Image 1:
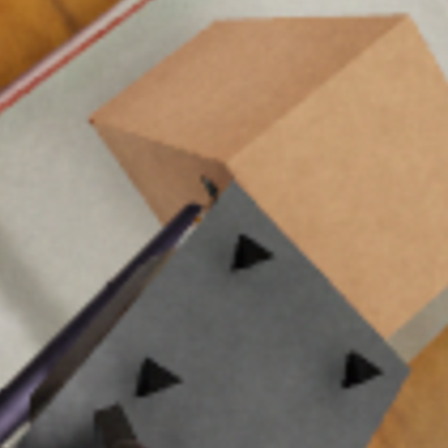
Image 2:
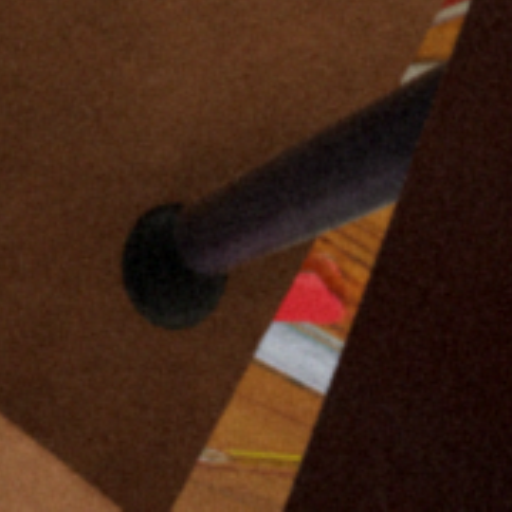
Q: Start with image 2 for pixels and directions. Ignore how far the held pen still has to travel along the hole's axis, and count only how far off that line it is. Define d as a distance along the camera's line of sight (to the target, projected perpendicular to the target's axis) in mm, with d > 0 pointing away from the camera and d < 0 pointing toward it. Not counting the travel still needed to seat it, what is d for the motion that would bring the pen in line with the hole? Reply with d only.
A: -1.1

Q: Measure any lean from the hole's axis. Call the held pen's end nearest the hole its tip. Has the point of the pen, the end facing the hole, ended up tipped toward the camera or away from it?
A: Away from it

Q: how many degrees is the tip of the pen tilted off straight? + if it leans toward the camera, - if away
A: -7°

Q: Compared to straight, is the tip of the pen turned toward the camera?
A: No

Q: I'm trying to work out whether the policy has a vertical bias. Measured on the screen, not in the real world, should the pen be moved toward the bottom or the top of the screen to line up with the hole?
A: Bottom

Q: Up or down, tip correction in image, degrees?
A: Up 4°

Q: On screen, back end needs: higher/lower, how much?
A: Lower, 4°

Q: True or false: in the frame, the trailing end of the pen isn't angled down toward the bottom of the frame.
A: True
